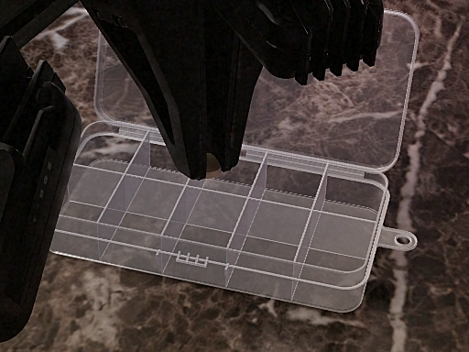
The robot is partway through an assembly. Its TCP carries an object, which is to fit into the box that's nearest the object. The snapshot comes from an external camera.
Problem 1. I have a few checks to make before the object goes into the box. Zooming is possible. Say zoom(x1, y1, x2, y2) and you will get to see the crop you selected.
zoom(150, 140, 300, 290)
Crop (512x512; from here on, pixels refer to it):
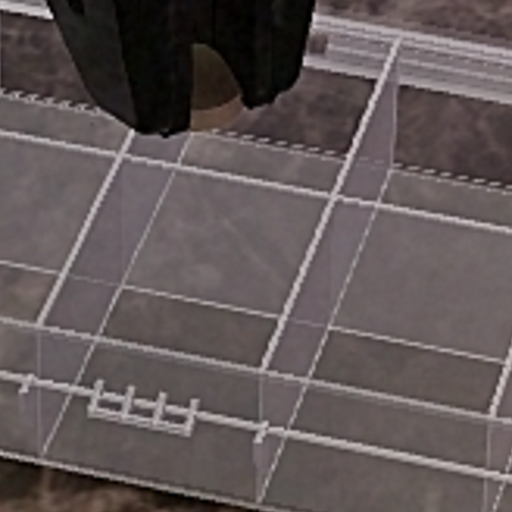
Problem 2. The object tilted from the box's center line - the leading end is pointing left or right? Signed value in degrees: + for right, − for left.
0
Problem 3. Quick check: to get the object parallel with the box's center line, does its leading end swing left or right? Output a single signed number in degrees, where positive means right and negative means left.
0
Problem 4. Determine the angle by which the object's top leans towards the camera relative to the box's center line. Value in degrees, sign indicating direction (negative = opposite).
-1
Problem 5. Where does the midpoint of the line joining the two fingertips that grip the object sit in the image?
(196, 91)
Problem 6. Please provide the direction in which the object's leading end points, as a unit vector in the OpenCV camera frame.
[-0.02, 0.79, 0.61]
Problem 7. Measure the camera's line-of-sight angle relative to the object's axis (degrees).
53°
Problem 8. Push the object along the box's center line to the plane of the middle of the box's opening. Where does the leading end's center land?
(187, 262)
